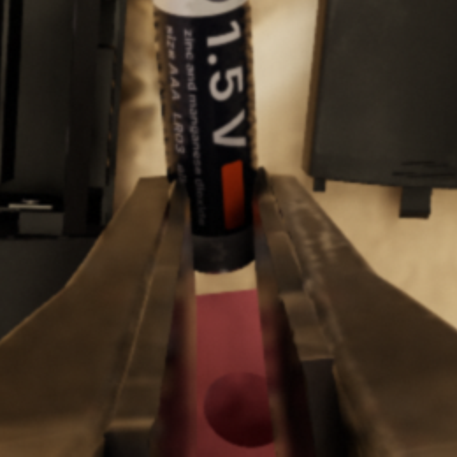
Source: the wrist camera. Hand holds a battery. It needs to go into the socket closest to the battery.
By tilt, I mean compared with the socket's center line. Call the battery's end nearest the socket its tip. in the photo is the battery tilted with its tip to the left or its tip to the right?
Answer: right
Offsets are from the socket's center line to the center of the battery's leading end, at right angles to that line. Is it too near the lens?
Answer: No
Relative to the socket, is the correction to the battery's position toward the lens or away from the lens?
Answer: Toward the lens
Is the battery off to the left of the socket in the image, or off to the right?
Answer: It's off to the left.
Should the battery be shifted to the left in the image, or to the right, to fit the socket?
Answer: It should be shifted to the right.
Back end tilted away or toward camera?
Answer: away
